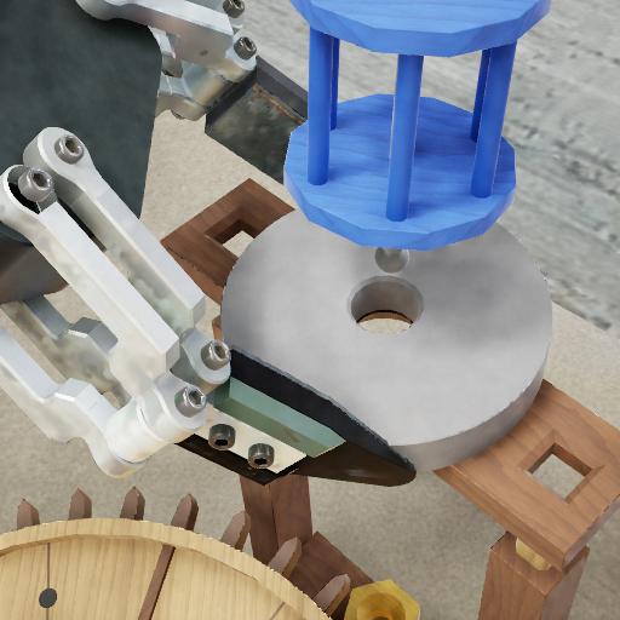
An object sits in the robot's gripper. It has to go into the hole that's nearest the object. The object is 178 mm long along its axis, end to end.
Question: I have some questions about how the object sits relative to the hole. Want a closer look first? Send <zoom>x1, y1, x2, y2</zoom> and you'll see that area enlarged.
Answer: <zoom>300, 170, 520, 390</zoom>
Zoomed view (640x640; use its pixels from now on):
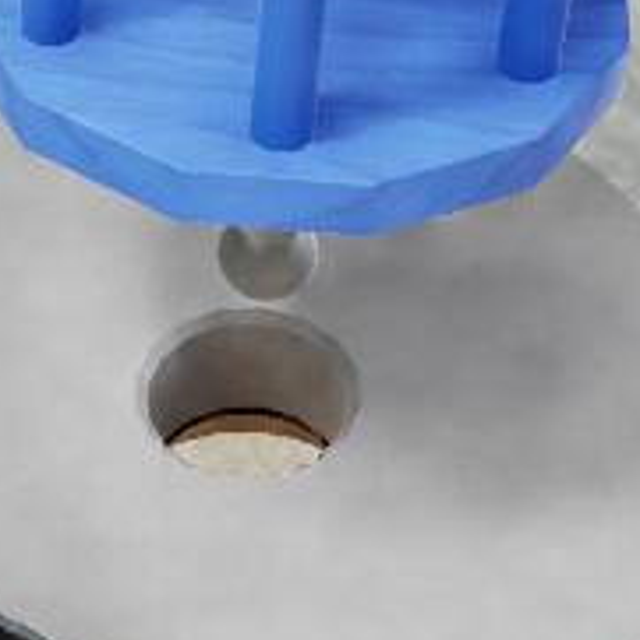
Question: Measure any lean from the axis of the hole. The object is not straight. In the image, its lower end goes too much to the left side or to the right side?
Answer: left
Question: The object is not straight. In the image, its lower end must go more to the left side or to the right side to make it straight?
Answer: right
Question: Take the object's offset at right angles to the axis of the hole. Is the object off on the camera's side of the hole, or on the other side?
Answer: the other side
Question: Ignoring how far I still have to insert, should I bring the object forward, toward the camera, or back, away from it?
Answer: I should bring it forward.
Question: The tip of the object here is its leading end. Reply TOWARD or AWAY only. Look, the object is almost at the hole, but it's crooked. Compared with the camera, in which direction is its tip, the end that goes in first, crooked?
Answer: TOWARD
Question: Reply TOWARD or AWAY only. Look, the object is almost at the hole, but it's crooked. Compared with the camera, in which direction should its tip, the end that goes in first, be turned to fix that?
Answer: AWAY
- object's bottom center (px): (263, 289)
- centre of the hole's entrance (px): (247, 392)
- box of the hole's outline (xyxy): [144, 315, 351, 472]
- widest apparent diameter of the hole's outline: 207 px
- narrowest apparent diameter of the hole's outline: 157 px
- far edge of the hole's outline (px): (248, 314)
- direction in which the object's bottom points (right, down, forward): [-0.02, 0.72, 0.70]
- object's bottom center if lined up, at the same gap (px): (248, 300)
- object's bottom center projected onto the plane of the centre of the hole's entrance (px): (262, 381)
